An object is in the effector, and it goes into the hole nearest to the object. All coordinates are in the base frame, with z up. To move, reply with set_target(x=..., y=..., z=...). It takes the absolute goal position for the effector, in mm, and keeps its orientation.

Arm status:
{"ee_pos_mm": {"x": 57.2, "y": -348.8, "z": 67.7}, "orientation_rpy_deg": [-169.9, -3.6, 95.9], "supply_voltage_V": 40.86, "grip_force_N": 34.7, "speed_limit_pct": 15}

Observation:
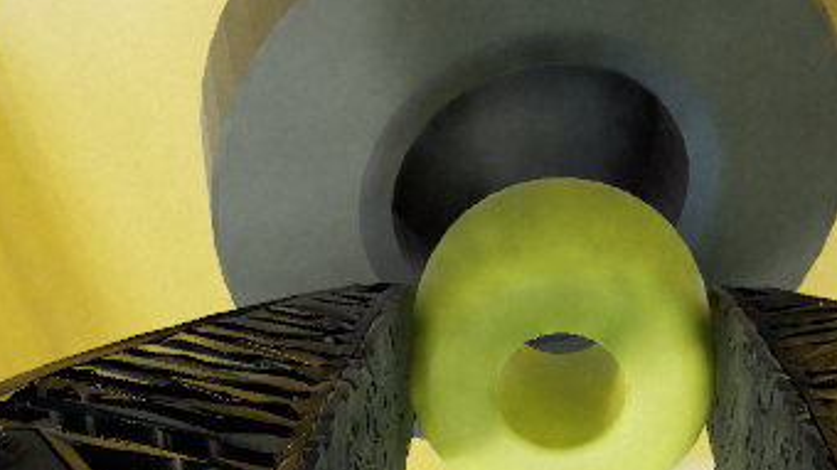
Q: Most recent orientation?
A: [-169.9, -3.6, 95.9]
